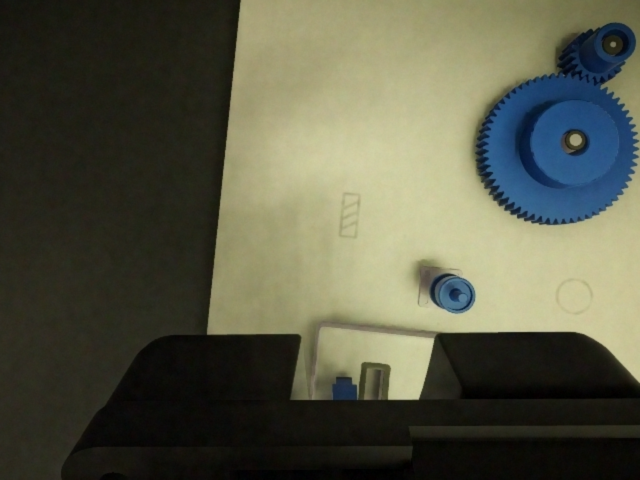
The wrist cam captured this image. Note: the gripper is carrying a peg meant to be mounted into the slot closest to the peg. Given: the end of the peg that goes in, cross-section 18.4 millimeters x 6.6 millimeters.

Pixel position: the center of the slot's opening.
[373, 392]
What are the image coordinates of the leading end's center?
[343, 398]
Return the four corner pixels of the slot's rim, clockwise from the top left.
[366, 368], [384, 370], [380, 416], [362, 414]
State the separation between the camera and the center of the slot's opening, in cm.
18.0 cm
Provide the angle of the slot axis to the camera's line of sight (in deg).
20
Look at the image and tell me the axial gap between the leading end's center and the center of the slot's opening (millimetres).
1.2
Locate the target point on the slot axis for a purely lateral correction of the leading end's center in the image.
[373, 393]
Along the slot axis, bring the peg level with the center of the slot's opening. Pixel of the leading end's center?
[343, 397]
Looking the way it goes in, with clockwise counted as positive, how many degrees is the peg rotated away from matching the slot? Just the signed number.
-5
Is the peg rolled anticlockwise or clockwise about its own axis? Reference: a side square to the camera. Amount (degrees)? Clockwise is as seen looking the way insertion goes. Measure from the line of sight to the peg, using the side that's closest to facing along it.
4° clockwise
